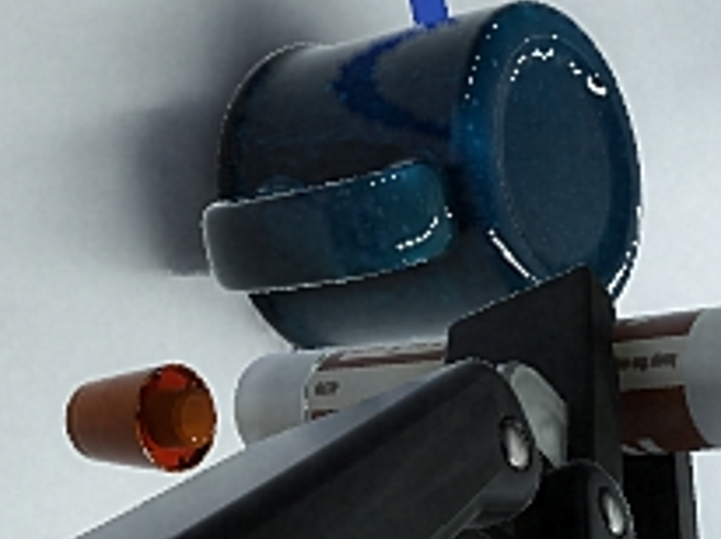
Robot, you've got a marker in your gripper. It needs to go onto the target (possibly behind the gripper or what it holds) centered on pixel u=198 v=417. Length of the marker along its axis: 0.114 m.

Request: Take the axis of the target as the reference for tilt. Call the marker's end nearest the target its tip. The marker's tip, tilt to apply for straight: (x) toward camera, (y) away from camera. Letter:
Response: x

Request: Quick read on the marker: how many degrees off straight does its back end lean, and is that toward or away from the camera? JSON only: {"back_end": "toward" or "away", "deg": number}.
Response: {"back_end": "toward", "deg": 5.2}

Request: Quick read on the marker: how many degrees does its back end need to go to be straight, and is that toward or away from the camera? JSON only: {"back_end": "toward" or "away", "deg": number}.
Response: {"back_end": "away", "deg": 5.2}
